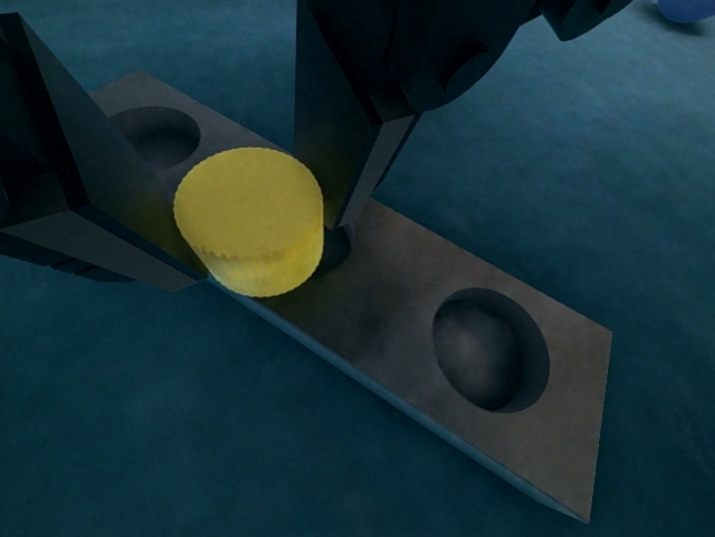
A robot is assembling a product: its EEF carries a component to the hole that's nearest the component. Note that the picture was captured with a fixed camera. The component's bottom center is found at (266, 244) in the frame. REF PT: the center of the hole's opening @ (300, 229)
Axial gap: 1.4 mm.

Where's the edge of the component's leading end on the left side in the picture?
(206, 255)

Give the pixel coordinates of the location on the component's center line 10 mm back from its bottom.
(259, 222)

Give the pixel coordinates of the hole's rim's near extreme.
(312, 278)

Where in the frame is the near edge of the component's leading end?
(275, 296)

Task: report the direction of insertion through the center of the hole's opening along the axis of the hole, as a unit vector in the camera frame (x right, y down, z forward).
[-0.12, 0.45, 0.89]

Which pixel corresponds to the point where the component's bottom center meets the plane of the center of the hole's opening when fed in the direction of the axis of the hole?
(267, 247)

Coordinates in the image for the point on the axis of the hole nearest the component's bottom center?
(300, 227)

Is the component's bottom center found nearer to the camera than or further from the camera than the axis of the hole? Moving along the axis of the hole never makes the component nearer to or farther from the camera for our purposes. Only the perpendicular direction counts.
Nearer

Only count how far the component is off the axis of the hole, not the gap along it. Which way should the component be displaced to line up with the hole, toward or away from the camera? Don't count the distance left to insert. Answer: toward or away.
away

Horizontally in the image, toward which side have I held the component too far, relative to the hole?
The left.

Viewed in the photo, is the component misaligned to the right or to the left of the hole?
Left
